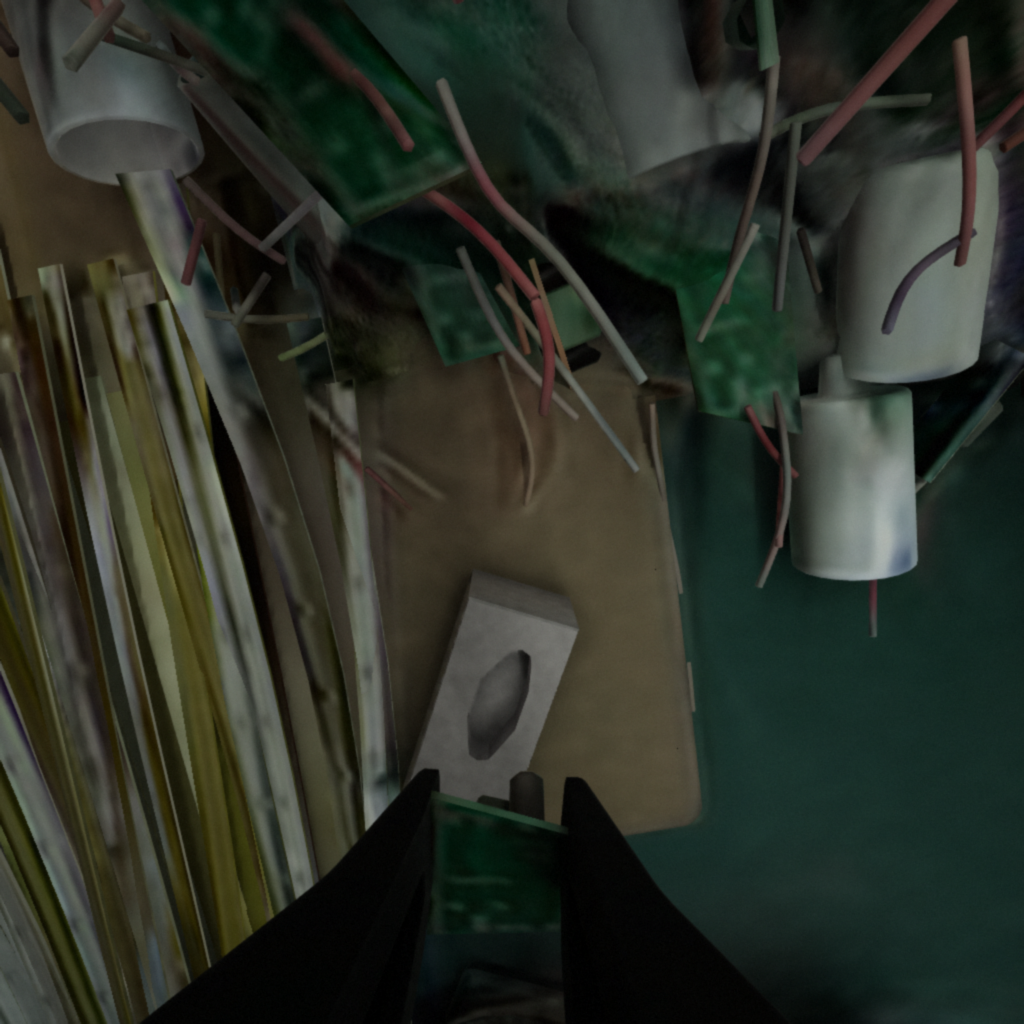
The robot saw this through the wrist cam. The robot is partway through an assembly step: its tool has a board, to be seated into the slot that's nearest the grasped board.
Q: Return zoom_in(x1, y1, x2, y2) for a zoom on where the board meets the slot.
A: zoom_in(330, 540, 790, 1000)
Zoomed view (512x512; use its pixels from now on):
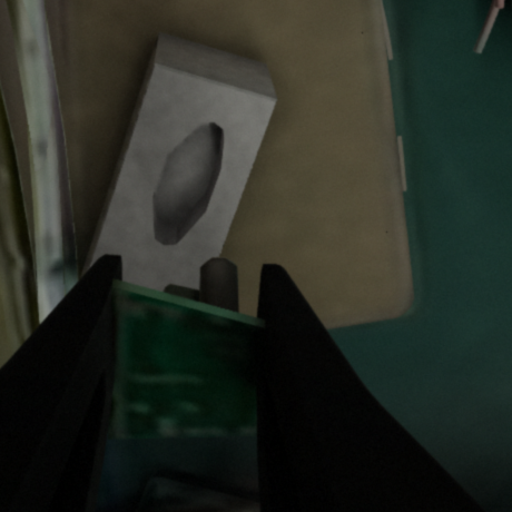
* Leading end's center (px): (188, 307)
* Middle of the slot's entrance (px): (186, 184)
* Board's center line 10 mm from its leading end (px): (188, 371)
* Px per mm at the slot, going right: 4.6
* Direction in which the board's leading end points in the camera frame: [-0.03, -0.51, 0.86]
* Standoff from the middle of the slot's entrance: 38 mm
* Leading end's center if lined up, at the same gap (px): (184, 309)
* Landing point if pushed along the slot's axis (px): (189, 183)

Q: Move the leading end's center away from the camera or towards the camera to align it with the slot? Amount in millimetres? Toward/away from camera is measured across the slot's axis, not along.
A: 0 mm

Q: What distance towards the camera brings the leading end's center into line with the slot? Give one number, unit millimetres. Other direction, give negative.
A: 0

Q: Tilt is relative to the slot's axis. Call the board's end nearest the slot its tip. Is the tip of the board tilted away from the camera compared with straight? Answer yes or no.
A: no

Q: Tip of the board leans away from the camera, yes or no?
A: No
